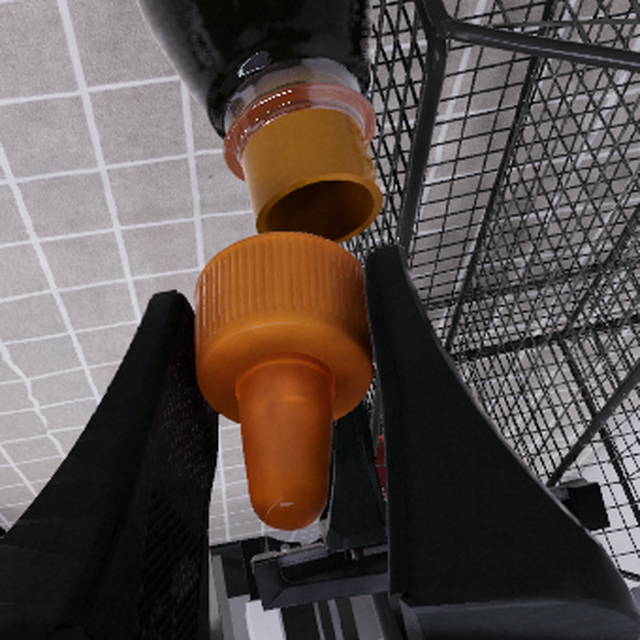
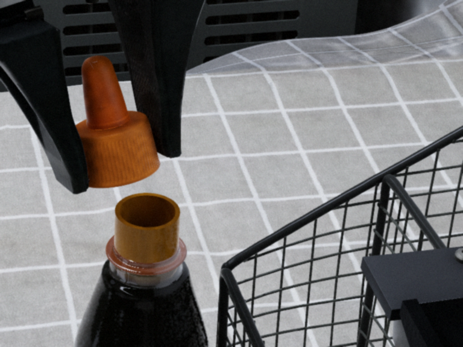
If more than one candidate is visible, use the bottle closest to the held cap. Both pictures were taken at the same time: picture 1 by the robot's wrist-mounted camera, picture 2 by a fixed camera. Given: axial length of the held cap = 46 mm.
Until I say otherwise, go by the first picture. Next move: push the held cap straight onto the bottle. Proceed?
Not yet. Tilt the held cap's rear end 7 degrees to the right and 17 degrees away from the viewer, pivoting on its leading end. Shift the held cap 10.5 mm to the right and 3.8 mm away from the viewer. Then guide it straight on.

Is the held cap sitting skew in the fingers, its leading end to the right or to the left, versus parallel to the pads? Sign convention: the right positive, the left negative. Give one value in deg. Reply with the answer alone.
-3
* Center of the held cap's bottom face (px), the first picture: [282, 296]
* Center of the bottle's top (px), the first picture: [319, 214]
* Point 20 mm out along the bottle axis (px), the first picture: [343, 303]
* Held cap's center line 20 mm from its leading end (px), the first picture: [285, 382]
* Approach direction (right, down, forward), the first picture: [-0.18, -0.87, 0.47]
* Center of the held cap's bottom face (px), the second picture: [119, 172]
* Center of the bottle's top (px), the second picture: [147, 211]
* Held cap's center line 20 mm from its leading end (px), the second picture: [108, 122]
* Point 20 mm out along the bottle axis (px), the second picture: [149, 167]
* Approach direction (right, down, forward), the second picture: [-0.06, 0.84, 0.55]
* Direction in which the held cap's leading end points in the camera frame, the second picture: [0.17, 0.92, 0.34]
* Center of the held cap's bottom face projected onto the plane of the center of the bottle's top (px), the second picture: [118, 210]
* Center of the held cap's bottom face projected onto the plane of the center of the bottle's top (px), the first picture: [263, 218]

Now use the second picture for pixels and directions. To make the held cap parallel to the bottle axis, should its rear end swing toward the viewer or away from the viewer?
Toward

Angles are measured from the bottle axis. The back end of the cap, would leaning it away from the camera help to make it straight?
No

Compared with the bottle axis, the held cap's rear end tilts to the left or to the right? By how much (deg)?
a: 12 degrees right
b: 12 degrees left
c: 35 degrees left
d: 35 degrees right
b

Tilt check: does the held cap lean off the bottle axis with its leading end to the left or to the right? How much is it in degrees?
12 degrees right
